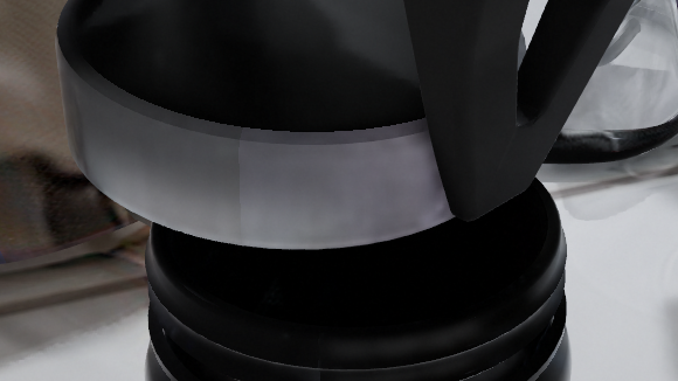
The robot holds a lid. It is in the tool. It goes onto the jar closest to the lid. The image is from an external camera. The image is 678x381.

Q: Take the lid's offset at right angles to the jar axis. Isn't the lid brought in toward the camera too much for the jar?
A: No
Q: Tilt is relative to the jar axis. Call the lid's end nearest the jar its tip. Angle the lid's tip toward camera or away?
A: toward
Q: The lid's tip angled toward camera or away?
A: away
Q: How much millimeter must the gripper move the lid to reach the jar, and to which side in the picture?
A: 8.2 mm to the right
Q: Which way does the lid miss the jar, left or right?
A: left
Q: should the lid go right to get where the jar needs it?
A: yes
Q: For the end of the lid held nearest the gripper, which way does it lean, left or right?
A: right
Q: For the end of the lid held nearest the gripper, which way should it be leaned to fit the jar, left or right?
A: left
